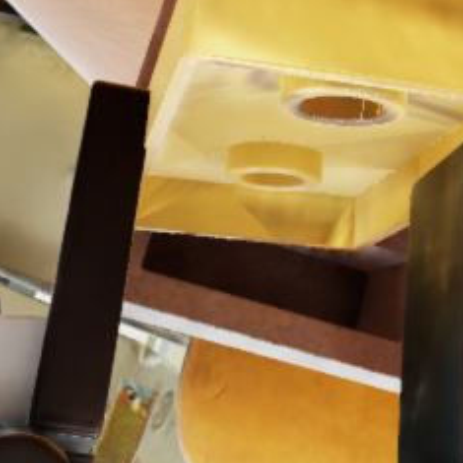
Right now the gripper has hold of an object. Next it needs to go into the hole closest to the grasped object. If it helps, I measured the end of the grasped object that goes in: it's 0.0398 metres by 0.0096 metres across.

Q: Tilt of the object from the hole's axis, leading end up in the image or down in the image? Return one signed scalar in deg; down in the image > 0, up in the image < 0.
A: 3
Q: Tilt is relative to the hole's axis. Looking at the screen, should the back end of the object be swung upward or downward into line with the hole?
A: downward
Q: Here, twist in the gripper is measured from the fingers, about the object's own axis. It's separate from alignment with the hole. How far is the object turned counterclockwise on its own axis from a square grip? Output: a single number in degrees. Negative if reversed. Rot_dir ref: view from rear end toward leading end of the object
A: 2
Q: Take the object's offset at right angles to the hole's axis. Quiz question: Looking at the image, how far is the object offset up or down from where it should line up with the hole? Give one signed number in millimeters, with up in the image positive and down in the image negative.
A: +8 mm
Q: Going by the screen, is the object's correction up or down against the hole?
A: The correction is down on the screen.
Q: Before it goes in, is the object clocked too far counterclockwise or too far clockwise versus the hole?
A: counterclockwise
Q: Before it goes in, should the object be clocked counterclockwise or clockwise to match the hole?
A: clockwise
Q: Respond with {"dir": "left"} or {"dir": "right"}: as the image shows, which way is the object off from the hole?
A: {"dir": "left"}
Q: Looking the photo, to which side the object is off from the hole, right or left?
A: Left
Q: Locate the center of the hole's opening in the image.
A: (284,263)
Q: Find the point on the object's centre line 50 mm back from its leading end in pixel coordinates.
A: (313,136)
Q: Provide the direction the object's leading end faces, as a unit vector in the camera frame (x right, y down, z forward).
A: [-0.25, 0.36, 0.90]
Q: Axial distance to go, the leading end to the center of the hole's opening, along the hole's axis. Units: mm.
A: Unclear from nearly end-on: about 0 to 8 mm. A side view would help.
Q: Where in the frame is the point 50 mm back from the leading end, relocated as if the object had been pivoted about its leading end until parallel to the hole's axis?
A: (314,155)
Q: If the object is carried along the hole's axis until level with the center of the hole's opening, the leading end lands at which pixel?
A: (239,212)
